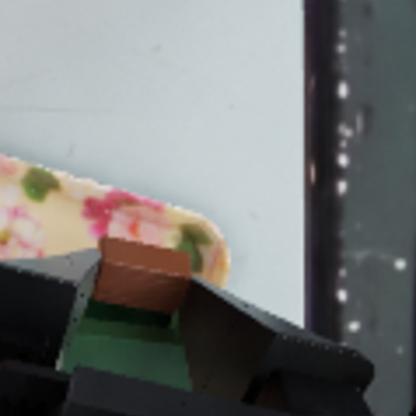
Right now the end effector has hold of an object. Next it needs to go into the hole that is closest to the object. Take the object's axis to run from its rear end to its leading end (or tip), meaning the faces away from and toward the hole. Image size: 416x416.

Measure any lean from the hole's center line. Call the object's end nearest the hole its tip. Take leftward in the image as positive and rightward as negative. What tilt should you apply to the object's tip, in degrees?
-8°

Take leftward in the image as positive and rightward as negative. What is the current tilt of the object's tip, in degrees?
8°

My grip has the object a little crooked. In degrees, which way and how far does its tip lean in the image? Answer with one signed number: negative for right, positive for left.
8°

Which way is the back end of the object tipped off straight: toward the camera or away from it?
The back end is tipped toward the camera.

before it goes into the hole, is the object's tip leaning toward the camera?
no
